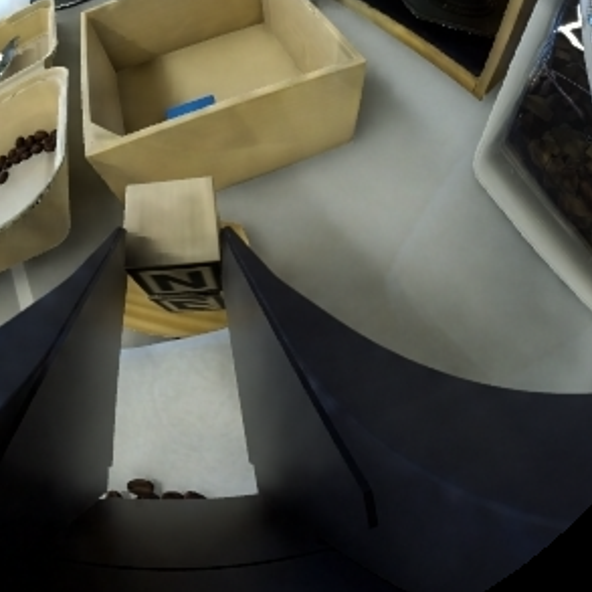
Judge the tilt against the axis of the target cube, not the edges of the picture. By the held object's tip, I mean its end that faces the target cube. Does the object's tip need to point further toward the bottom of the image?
No
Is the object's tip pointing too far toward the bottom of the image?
Yes
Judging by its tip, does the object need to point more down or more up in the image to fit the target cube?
up
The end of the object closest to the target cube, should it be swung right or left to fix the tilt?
It should be swung right.
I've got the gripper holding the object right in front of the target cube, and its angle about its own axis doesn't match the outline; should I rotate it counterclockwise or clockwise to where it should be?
Rotate it 3° clockwise.
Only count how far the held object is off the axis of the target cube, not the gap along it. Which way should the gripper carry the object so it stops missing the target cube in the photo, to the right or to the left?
It should carry it to the left.
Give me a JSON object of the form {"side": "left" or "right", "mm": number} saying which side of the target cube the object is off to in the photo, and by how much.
{"side": "right", "mm": 2.9}
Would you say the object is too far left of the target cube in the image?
No
